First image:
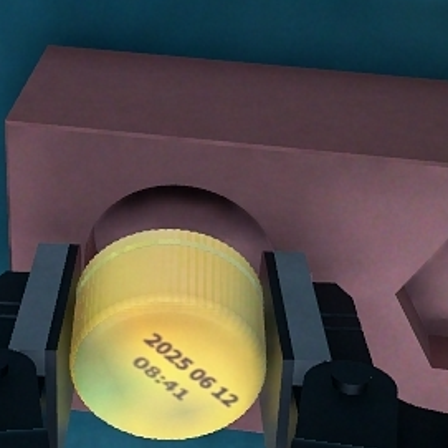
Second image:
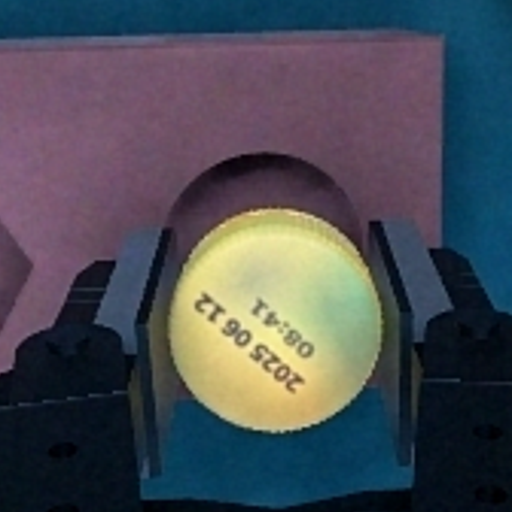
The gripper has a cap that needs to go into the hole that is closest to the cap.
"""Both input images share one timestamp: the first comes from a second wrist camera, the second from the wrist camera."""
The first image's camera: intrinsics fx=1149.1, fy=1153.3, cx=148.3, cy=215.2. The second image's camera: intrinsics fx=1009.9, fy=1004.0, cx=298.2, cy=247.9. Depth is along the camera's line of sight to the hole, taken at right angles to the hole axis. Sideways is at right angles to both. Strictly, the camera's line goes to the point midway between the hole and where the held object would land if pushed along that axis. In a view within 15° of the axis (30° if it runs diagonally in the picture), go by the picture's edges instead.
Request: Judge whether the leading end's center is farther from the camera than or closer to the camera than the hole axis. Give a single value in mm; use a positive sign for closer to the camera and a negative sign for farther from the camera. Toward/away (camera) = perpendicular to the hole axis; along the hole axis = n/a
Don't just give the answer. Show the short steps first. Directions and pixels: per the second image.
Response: The second image: leading end at [275, 306], hole at [262, 253]
The first image: leading end at [169, 303], hole at [179, 270]
Let g be the gap along the axis, d the offset away from the second image's camera, and s the offset to the right in the second image
s ≈ -1.5 mm
In the second image it looks 8.3 mm out along the axis: 0.27 g + 0.96 d + 0.02 s = 8.3
In the first image it looks 5.6 mm out along the axis: 0.56 g - 0.73 d + 0.39 s = 5.6
Solving: g = 16.4 mm, d = 4.1 mm
=> -4.1
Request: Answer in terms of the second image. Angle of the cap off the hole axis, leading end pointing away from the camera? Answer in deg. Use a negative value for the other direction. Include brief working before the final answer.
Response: If it were straight, the cap would be seen about 19° from end-on
It's seen about 12° from end-on
Its back end leans 19 - 12 = 7° closer to the camera, so its leading end points farther from the camera
=> 7
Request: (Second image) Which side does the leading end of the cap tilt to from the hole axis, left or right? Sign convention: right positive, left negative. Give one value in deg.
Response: 4
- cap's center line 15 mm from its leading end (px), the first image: [167, 368]
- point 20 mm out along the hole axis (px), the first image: [165, 338]
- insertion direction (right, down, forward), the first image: [0.14, -0.50, 0.85]
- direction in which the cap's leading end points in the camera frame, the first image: [0.03, -0.59, 0.80]
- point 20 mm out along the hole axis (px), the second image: [277, 286]
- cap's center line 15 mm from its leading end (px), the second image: [275, 328]
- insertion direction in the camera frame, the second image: [-0.14, -0.25, 0.96]
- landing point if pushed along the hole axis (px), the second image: [263, 277]
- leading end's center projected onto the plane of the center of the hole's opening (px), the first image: [181, 250]
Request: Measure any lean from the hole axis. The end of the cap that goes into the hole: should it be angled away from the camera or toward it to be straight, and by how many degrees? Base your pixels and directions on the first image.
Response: Away from the camera, 5°
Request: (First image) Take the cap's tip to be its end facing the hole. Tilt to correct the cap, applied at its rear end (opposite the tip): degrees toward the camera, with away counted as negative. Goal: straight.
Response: 5°
